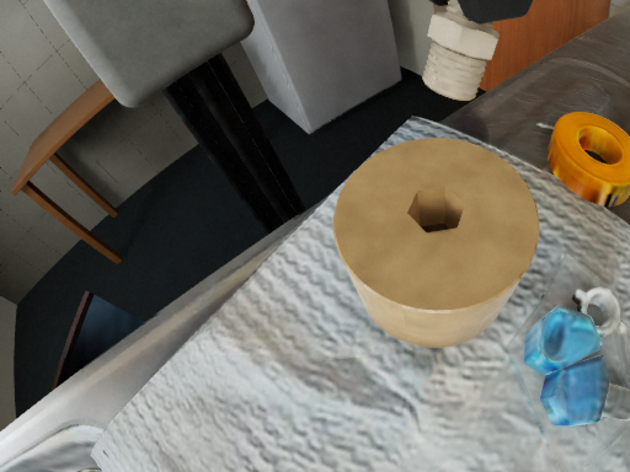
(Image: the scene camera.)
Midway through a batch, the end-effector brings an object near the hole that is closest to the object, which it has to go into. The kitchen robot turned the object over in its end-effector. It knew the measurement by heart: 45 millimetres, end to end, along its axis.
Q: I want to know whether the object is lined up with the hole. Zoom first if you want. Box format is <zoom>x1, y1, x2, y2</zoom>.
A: <zoom>240, 0, 600, 360</zoom>
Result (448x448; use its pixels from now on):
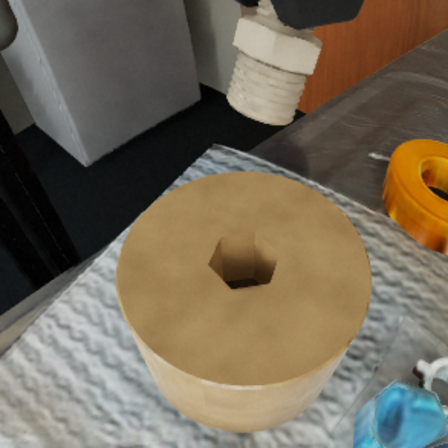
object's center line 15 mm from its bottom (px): (280, 37)

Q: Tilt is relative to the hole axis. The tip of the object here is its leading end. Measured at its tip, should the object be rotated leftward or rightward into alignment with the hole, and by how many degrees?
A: Rightward, 19°

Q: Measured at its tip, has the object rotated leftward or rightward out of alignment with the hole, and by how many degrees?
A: Leftward, 19°
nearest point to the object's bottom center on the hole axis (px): (241, 143)

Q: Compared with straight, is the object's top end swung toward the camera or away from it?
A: The top end is swung away from the camera.

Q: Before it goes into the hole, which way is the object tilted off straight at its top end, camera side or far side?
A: Far side

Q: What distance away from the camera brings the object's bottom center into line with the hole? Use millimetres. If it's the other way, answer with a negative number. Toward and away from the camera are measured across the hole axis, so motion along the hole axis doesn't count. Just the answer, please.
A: -11

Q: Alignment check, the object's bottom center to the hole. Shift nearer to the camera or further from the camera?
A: nearer
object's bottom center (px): (259, 109)
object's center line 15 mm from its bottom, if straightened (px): (254, 38)
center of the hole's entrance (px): (244, 259)
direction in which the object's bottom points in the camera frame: [-0.07, 0.63, 0.78]
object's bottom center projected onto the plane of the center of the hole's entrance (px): (259, 225)
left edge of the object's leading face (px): (225, 99)
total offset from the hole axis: 11 mm
